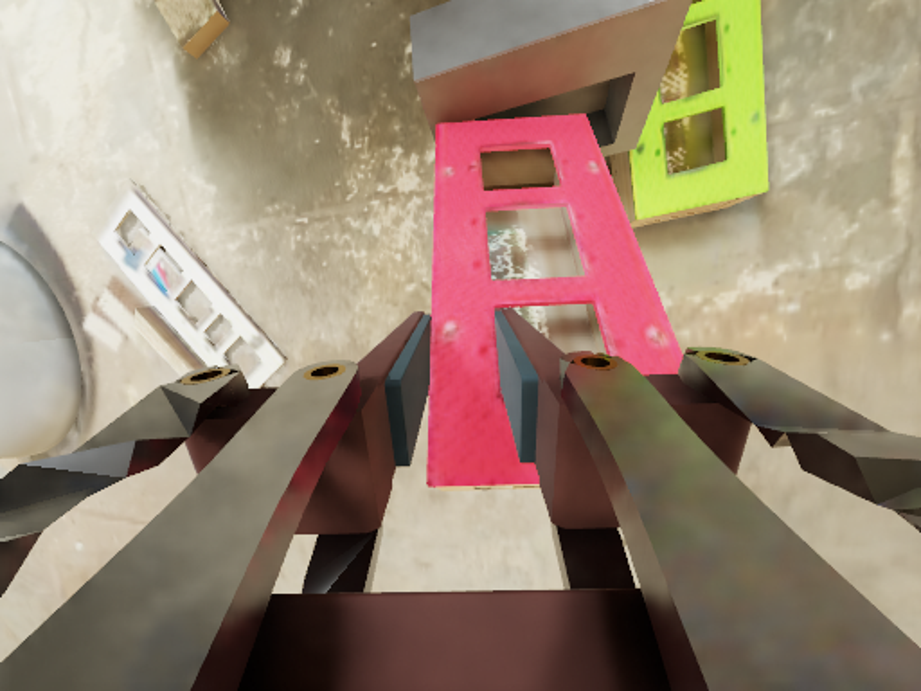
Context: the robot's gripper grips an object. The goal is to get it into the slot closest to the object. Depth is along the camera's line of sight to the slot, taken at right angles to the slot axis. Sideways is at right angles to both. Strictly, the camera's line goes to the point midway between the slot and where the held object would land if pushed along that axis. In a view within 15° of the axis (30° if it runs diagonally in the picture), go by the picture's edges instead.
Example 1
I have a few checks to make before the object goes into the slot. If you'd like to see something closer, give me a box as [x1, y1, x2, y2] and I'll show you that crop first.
[390, 0, 790, 400]
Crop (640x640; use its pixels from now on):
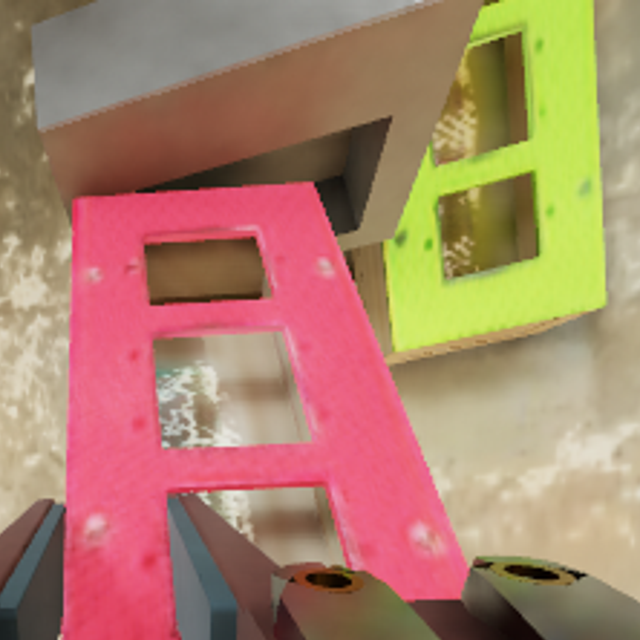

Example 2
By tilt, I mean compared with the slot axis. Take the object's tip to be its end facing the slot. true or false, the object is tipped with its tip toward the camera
false

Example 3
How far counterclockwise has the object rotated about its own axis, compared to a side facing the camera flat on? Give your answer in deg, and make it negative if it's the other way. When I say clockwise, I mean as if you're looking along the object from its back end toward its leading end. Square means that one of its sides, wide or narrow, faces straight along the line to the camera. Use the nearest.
-14

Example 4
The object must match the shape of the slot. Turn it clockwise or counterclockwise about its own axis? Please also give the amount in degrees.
counterclockwise, 11°

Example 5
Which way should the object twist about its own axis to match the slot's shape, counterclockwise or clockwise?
counterclockwise

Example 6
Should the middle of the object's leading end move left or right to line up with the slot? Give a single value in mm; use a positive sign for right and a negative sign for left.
25

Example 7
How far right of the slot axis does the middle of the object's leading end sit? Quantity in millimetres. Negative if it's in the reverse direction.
-25
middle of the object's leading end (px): (187, 248)
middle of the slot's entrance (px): (252, 212)
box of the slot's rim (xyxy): [131, 115, 393, 283]
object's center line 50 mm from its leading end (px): (201, 339)
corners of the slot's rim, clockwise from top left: (131, 191), (393, 115), (359, 230), (149, 283)
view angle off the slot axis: 43°
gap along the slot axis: 7 mm
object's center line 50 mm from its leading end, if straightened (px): (205, 362)
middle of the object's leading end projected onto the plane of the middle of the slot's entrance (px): (184, 234)
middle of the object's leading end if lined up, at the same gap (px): (255, 226)
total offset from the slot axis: 25 mm
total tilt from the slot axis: 12°
